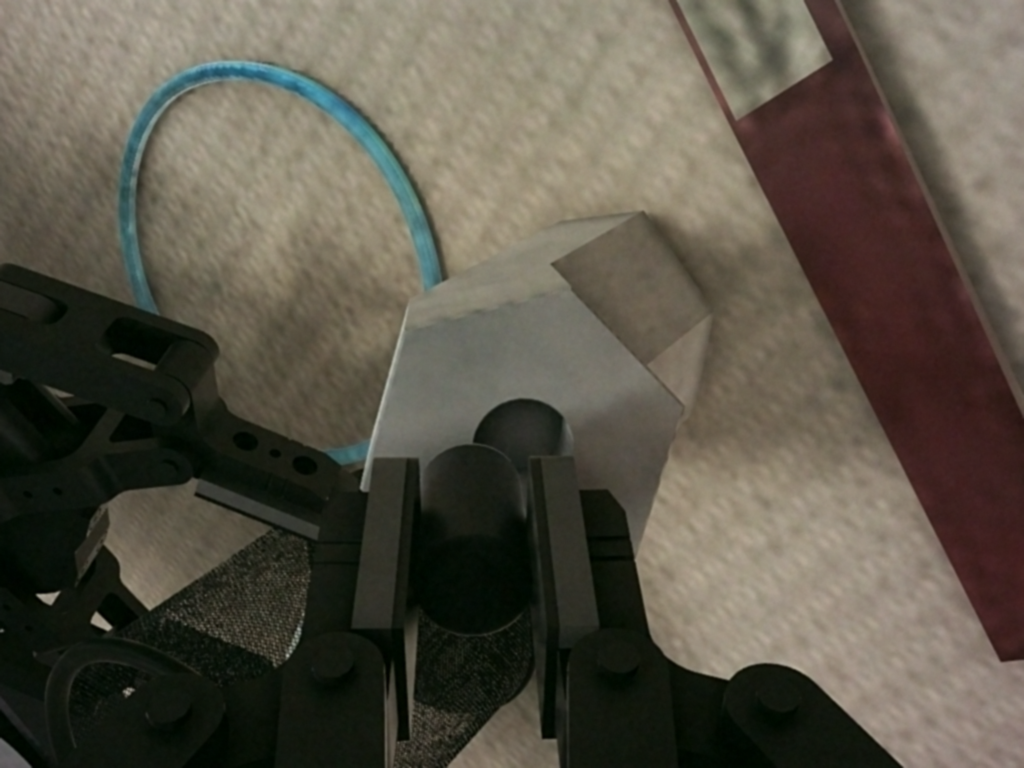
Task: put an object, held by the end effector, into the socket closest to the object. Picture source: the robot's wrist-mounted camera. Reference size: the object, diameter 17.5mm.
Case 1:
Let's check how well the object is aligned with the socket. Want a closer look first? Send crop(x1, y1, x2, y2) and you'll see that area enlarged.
crop(320, 340, 640, 660)
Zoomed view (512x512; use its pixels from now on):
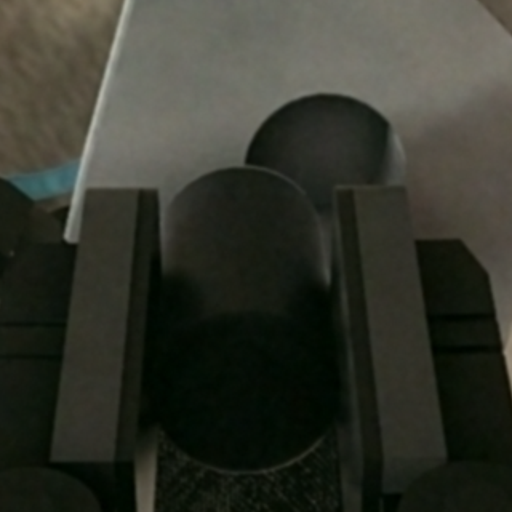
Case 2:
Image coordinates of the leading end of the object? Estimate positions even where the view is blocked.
[240, 232]
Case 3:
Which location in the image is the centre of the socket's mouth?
[325, 173]
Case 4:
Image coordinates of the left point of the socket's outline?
[244, 188]
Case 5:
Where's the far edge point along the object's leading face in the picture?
[254, 301]
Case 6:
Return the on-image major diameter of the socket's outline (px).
163
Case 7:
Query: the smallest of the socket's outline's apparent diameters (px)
156
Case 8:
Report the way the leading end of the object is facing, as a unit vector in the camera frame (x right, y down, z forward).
[-0.05, -0.41, 0.91]
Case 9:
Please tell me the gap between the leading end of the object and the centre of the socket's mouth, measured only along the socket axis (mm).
10.1
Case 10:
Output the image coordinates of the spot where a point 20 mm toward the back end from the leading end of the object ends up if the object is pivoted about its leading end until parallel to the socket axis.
[245, 292]
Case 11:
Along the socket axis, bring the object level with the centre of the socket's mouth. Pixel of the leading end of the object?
[237, 206]
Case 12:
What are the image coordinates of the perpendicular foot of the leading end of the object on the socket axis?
[331, 197]
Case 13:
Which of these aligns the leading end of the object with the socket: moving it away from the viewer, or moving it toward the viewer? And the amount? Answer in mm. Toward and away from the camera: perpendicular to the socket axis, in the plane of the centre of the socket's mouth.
2.0 mm toward
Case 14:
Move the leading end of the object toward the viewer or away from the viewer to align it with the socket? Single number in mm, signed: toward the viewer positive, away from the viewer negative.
+2.0
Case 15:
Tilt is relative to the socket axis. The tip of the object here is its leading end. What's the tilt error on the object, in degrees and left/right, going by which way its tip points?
3° right
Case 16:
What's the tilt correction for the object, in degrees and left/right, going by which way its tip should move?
3° left
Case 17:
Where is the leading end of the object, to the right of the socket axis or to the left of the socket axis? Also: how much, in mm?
10.4 mm left
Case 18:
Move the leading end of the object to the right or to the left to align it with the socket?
Right
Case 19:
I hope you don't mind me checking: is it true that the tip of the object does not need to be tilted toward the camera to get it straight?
Yes
